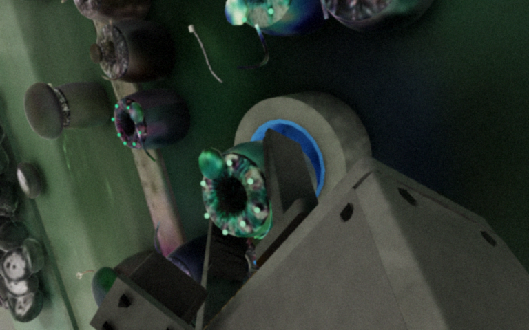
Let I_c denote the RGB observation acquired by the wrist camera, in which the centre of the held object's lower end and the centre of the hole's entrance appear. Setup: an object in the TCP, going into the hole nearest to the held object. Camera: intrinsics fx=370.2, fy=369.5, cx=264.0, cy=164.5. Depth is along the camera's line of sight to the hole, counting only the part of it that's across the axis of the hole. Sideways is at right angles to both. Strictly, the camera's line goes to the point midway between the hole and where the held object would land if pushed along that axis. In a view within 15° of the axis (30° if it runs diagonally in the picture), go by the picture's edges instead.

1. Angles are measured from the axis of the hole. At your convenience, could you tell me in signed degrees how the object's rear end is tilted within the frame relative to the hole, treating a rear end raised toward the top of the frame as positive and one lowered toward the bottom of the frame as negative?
+5°
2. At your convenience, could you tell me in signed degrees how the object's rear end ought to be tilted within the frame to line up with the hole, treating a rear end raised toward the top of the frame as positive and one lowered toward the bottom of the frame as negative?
-5°
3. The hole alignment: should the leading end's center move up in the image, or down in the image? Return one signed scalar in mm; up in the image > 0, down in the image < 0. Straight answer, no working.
7.9
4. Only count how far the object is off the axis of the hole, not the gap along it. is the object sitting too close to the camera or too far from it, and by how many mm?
too close to the camera, 1.5 mm
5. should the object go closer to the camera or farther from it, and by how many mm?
farther from the camera, 1.5 mm
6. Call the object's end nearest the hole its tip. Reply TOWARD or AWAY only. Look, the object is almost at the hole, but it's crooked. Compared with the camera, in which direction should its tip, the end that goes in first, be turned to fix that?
TOWARD
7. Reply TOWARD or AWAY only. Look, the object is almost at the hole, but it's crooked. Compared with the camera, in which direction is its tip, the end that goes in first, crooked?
AWAY
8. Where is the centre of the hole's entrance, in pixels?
[283, 165]
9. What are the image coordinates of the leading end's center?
[281, 180]
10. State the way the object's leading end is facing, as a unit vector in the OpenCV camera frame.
[0.57, -0.13, 0.81]
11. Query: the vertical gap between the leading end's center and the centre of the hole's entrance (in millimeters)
9.6 mm
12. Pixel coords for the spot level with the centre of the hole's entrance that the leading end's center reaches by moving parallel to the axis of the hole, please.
[290, 176]
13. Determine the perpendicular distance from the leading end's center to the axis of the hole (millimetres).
8.0 mm
